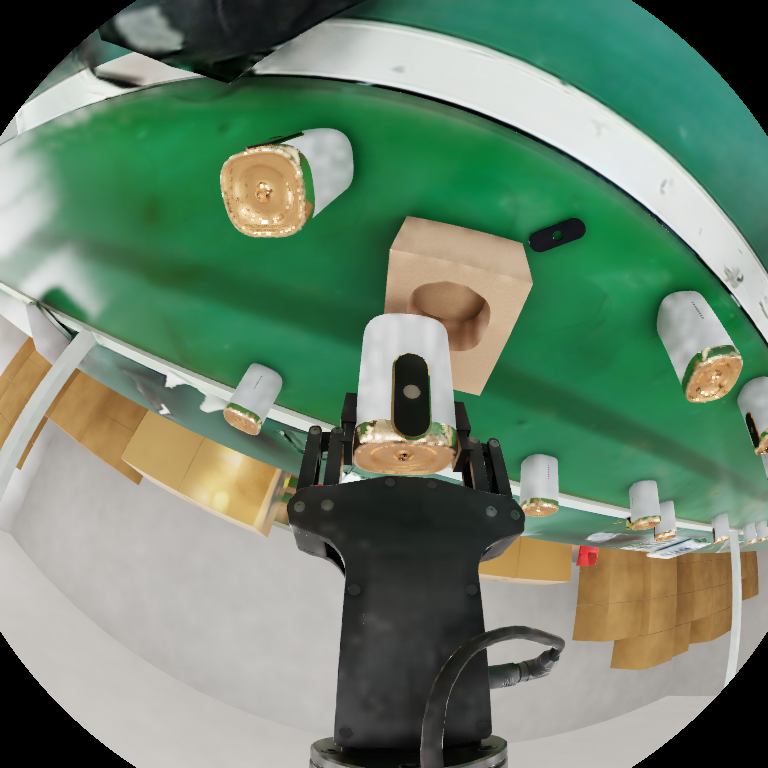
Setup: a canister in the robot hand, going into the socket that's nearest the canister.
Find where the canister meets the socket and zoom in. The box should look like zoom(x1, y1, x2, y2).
zoom(260, 190, 590, 520)
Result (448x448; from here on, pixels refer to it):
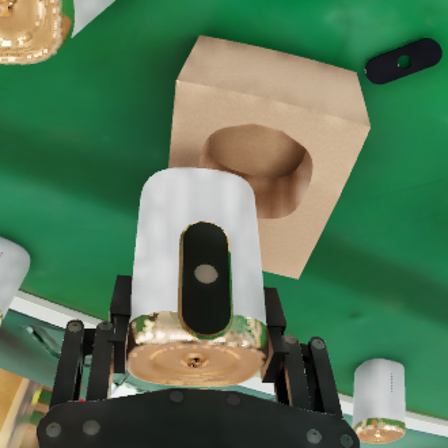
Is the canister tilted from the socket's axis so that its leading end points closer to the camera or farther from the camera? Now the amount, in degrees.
closer, 5°
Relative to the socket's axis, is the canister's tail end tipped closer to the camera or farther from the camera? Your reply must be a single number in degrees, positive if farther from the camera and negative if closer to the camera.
5
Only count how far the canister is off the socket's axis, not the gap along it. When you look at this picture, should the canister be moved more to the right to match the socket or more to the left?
right
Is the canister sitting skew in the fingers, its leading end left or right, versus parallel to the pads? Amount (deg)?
left, 1°
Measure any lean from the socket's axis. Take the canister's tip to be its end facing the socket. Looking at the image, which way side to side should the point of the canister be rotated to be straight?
Right
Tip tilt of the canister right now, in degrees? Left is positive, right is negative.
+12°
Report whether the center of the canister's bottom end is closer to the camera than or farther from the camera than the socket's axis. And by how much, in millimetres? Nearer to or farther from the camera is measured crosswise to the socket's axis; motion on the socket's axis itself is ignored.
farther, 7.5 mm
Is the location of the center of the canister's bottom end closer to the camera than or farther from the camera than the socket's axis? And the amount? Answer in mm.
farther, 7.5 mm
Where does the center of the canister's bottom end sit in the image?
x=195, y=205
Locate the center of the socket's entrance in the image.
x=253, y=176
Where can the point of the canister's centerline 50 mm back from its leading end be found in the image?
x=195, y=307
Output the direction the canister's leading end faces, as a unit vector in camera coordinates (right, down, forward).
[0.04, -0.84, 0.54]
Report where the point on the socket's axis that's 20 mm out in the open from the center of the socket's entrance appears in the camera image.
x=249, y=205
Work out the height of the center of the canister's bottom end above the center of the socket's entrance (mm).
19.7 mm
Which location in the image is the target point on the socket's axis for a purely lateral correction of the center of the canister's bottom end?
x=249, y=204
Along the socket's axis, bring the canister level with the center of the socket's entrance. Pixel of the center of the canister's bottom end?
x=203, y=177
